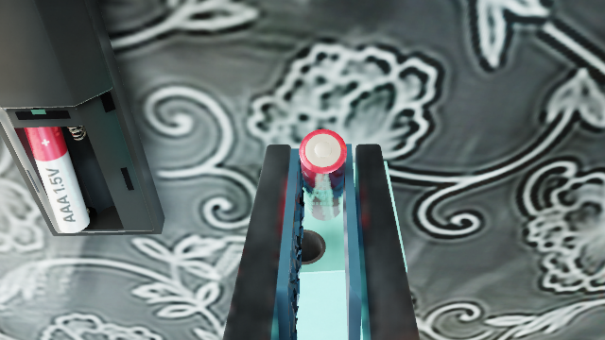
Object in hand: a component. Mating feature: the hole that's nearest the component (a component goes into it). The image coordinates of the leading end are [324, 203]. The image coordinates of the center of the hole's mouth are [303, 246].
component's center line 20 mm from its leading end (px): [323, 182]
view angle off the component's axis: 15°
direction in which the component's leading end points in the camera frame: [0.04, 0.31, 0.95]
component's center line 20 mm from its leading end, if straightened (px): [323, 151]
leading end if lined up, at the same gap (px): [300, 202]
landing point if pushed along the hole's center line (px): [325, 248]
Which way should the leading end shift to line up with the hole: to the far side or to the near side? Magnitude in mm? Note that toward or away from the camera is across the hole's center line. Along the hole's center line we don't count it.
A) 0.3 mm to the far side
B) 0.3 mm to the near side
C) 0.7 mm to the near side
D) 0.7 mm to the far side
D
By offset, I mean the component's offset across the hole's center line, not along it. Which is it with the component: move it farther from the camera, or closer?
Move it farther from the camera, 0.7 mm.
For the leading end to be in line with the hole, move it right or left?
left
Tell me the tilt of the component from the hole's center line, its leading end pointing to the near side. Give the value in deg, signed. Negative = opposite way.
-27
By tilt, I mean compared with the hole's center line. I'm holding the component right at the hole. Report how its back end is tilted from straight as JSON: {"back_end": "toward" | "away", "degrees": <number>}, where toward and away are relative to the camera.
{"back_end": "toward", "degrees": 27}
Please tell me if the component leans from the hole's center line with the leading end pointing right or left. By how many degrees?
1° right
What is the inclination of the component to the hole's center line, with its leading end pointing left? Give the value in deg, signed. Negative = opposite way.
-1
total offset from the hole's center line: 6.7 mm
